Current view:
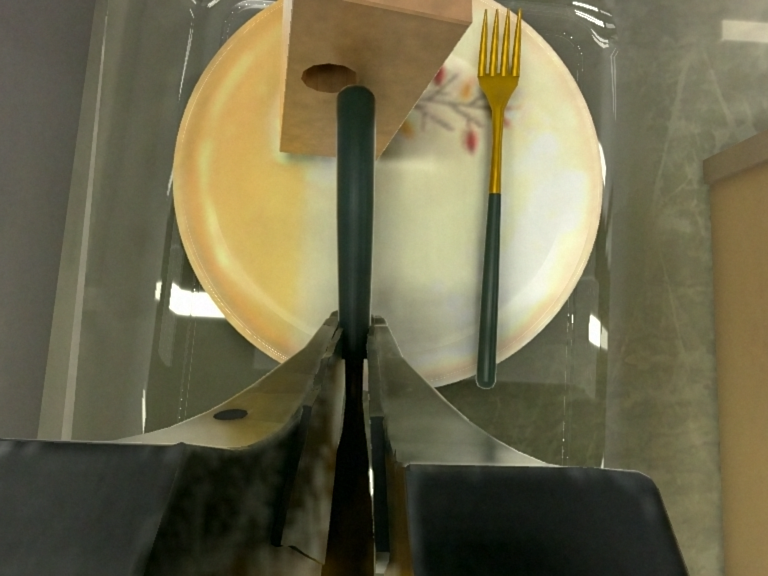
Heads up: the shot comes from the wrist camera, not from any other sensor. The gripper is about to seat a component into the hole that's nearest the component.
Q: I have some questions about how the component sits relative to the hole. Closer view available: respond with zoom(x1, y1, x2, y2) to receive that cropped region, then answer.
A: zoom(250, 10, 480, 240)
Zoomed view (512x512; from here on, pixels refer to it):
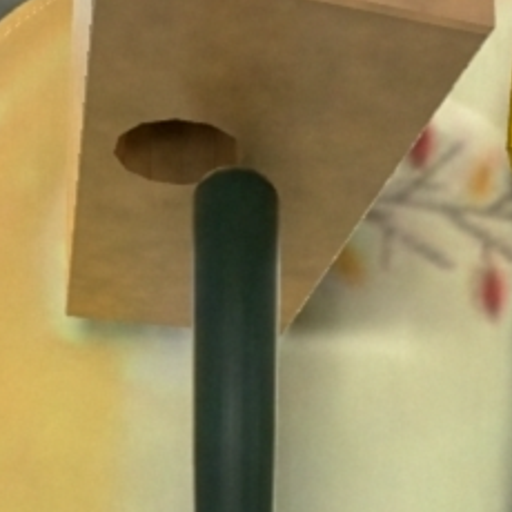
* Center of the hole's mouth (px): (178, 153)
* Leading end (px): (236, 177)
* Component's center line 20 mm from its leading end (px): (235, 301)
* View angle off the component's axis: 57°
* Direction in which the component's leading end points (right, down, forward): [0.00, -0.99, 0.14]
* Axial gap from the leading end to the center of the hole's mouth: 2 mm
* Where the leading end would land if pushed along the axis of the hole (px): (236, 162)
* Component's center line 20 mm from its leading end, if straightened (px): (237, 305)
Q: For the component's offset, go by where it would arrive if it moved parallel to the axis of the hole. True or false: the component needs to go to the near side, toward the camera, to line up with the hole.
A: True
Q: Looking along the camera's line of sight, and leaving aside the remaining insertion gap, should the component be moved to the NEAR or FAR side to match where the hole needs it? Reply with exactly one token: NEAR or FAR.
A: NEAR
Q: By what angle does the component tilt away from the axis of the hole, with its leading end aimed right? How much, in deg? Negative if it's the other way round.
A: 1
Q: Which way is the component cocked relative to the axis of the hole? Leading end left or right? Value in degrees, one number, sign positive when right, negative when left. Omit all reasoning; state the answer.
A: 1
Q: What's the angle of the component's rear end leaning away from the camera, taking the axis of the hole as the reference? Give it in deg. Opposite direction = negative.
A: -3
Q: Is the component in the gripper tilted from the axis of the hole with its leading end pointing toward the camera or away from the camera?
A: Away
